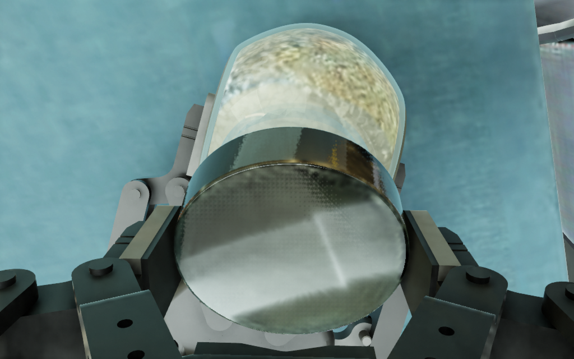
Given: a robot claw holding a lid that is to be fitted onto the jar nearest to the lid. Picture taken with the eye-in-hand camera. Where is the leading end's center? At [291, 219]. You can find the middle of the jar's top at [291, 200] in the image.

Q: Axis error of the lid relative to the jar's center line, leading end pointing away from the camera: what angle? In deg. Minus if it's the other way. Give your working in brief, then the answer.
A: Leading end at [291, 219]
10 mm back along its center line: [291, 242]
If it were straight, that would be at [290, 236]
The difference has a component of 5.6 px away from the camera
At about 3.02 px/mm, that's 5.6 / 3.02 = 1.9 mm
Its rear end leans asin(1.9 / 10) = 11° that way, so its leading end points toward the camera
Final answer: -11
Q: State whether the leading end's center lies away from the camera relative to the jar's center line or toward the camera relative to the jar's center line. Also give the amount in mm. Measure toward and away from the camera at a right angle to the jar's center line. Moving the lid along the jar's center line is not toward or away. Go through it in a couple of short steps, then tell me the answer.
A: Leading end at [291, 219], jar at [291, 200]
Gap along the axis ≈ 24.2 mm
Pushed straight on, it lands at [294, 185]
Its miss has a component of 14.7 px toward the camera
Scale that way ≈ 2.59 px/mm
Offset = 14.7 / 2.59 = 5.7 mm
Final answer: 5.7 mm toward
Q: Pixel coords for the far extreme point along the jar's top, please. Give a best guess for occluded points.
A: [285, 272]
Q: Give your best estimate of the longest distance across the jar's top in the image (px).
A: 173
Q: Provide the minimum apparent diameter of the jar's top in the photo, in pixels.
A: 154
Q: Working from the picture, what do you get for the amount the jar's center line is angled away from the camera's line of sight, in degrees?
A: 27
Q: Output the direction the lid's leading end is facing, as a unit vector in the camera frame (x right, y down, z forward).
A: [0.03, -0.58, 0.81]
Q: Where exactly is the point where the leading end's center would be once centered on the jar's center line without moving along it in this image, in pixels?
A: [288, 235]
